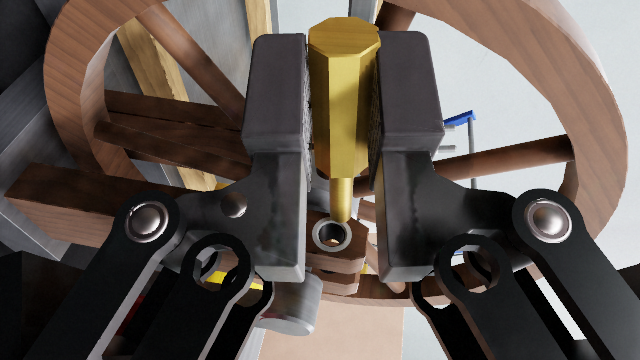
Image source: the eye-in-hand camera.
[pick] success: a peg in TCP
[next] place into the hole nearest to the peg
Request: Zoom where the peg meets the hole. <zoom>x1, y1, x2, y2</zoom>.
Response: <zoom>270, 140, 420, 290</zoom>
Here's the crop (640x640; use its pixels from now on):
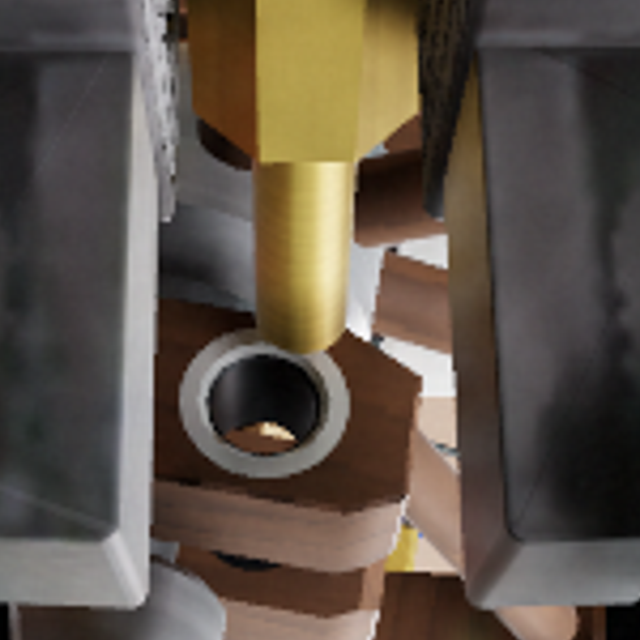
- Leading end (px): (301, 323)
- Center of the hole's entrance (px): (264, 401)
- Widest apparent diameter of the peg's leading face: 92 px
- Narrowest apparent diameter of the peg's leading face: 76 px
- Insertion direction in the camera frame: [0.01, 0.60, 0.80]
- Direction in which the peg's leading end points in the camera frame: [0.03, 0.62, 0.78]
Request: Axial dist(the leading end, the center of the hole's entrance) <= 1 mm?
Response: Yes
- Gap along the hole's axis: 0.0 cm
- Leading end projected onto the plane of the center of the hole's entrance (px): (300, 327)
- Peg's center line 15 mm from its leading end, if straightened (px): (311, 155)
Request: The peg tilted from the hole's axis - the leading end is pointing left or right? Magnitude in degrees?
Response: 1° right
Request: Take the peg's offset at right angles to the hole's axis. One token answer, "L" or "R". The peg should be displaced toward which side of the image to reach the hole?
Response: L
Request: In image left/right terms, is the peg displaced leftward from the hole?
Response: No
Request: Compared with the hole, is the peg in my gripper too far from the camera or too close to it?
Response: It's too far from the camera.
